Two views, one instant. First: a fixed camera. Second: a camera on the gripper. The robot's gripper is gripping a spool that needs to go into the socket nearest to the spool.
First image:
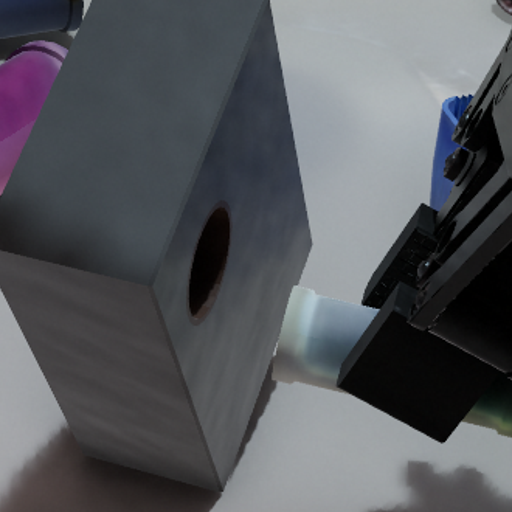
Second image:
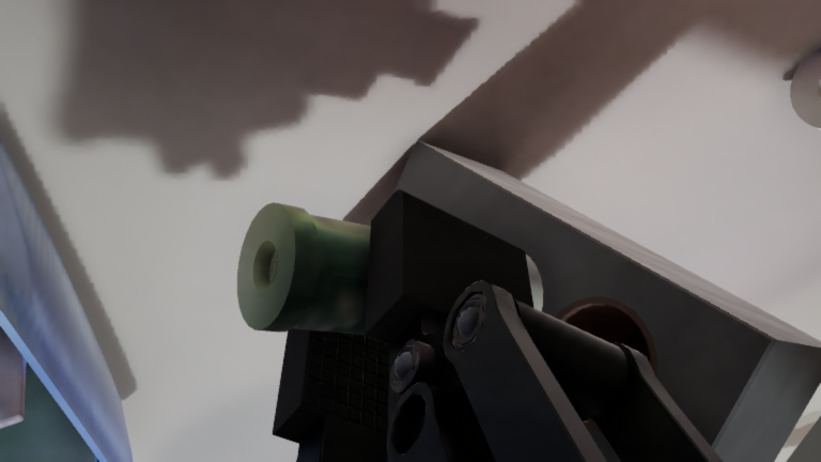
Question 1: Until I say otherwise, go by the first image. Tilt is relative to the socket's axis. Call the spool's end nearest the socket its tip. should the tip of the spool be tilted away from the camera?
yes
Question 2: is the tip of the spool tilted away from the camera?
no
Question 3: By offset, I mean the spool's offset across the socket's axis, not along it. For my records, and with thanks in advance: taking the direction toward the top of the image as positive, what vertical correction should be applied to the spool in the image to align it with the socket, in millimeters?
+7.7 mm
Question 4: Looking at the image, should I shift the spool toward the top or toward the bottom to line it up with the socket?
Shift it toward the top of the image.
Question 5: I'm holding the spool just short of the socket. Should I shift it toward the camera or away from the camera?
I should shift it toward the camera.
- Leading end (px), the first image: (283, 332)
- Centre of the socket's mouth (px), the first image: (209, 263)
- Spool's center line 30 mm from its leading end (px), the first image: (474, 378)
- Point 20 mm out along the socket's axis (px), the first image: (335, 292)
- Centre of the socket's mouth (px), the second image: (594, 362)
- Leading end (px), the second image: (505, 300)
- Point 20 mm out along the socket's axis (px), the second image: (513, 356)
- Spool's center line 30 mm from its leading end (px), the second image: (326, 274)
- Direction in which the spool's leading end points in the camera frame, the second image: [0.80, 0.15, 0.58]
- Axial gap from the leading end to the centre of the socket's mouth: 11.7 mm
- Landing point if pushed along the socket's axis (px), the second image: (550, 307)
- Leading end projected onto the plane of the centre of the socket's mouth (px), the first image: (212, 315)
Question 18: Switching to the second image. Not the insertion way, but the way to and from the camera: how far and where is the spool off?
8.6 mm too far from the camera
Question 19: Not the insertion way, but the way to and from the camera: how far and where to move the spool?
8.6 mm closer to the camera
